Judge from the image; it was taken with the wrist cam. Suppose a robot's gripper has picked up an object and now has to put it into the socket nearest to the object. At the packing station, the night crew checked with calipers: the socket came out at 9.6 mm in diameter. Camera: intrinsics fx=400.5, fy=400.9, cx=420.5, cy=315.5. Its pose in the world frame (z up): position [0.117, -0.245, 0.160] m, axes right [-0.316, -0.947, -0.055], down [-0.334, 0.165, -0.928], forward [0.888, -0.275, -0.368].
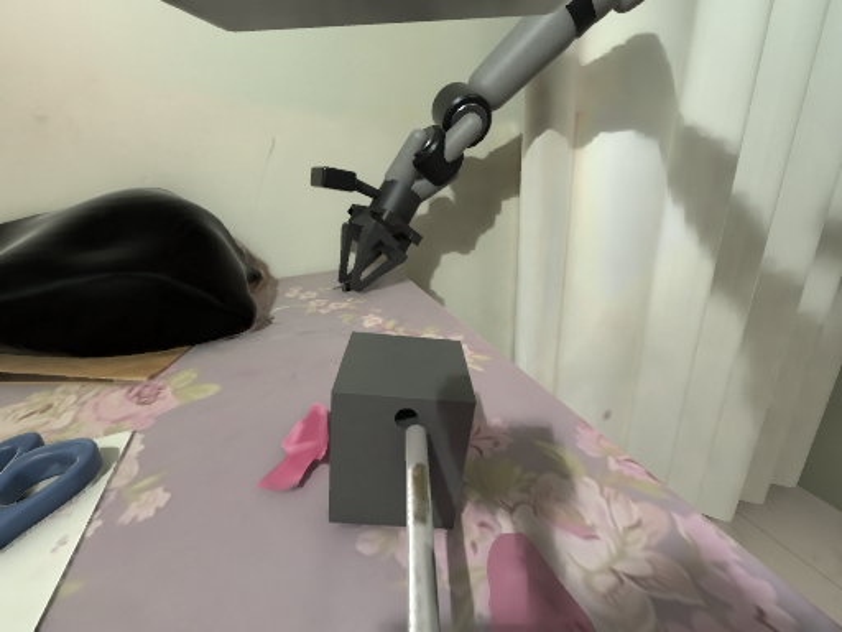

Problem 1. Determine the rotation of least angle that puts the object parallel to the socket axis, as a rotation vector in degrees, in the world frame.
[1, 4, -1]
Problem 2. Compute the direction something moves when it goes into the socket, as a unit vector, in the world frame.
[0.95, -0.30, 0.00]
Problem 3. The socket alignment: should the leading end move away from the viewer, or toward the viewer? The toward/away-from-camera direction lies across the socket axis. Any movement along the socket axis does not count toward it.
Toward
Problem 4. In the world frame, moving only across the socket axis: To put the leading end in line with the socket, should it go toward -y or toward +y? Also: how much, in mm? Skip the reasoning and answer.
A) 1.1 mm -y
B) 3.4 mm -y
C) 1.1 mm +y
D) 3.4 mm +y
D
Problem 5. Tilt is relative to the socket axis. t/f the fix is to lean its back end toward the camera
true
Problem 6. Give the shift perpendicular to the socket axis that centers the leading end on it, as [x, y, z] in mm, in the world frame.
[1.0, 3.4, 3.1]
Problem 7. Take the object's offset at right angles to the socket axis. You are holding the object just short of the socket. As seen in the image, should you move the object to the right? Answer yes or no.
No
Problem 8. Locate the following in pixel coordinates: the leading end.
(415, 432)
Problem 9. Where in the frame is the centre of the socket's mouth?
(406, 418)
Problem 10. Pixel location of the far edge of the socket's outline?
(406, 428)
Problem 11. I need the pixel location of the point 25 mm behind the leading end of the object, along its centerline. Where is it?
(418, 484)
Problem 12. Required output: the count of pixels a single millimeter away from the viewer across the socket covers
2.1
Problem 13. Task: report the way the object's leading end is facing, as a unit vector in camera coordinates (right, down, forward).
[-0.04, -0.43, 0.90]
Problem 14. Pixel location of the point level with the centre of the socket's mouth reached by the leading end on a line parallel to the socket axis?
(415, 424)
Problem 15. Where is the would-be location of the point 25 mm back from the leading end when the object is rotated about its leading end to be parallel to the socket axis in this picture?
(416, 480)
